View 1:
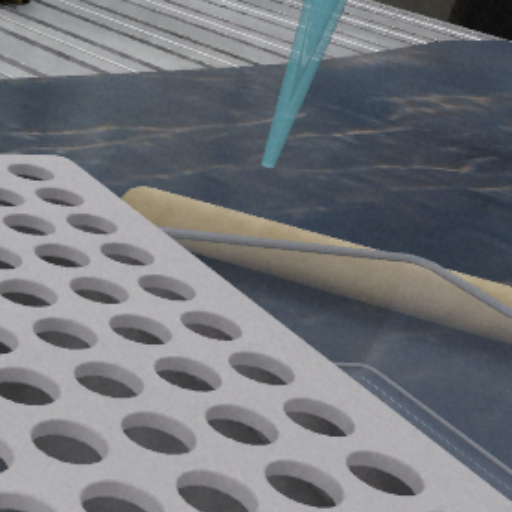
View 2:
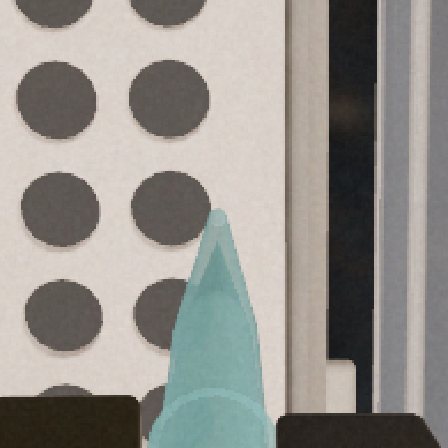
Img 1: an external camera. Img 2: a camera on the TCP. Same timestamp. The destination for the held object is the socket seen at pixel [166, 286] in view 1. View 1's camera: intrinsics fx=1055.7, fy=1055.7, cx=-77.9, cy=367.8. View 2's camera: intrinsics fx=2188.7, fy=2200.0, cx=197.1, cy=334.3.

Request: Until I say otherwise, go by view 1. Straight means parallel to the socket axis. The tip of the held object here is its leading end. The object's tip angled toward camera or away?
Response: away
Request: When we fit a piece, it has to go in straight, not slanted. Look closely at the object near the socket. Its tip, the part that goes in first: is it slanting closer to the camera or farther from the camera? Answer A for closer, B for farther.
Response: B
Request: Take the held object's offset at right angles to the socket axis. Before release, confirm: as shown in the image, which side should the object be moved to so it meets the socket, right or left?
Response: Left
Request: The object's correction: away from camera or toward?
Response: Away from the camera.
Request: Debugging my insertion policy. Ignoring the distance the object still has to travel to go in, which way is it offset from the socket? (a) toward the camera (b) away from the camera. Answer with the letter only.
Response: a
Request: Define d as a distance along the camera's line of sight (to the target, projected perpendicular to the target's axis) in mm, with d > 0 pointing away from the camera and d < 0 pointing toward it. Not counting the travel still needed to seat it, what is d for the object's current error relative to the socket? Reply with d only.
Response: -1.9
